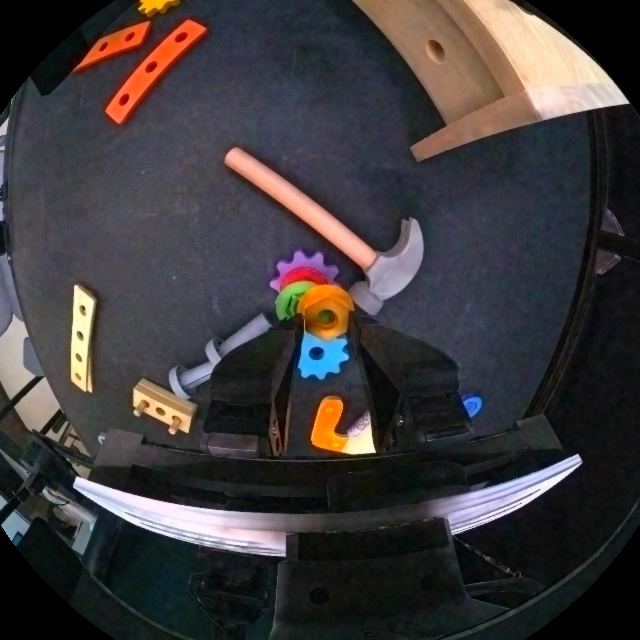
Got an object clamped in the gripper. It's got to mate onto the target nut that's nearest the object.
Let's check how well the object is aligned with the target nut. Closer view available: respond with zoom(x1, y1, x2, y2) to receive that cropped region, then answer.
zoom(240, 220, 400, 380)
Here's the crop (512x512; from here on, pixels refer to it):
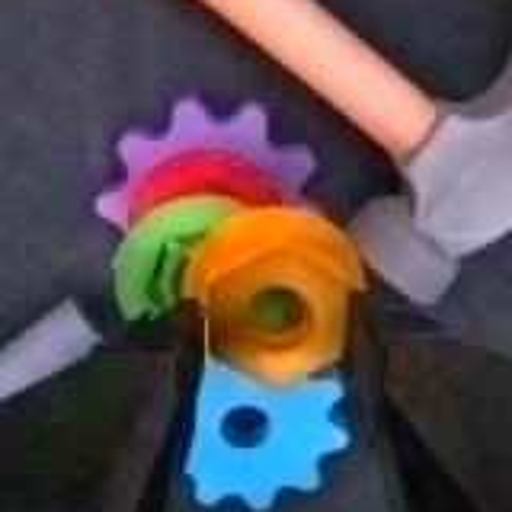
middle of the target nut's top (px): (205, 284)
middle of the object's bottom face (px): (274, 293)
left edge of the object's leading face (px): (181, 295)
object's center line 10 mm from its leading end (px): (276, 315)
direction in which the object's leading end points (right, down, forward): [-0.03, -0.41, 0.91]
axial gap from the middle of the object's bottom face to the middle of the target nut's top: 3 mm
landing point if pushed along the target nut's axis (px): (273, 287)
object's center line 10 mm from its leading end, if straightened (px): (276, 315)
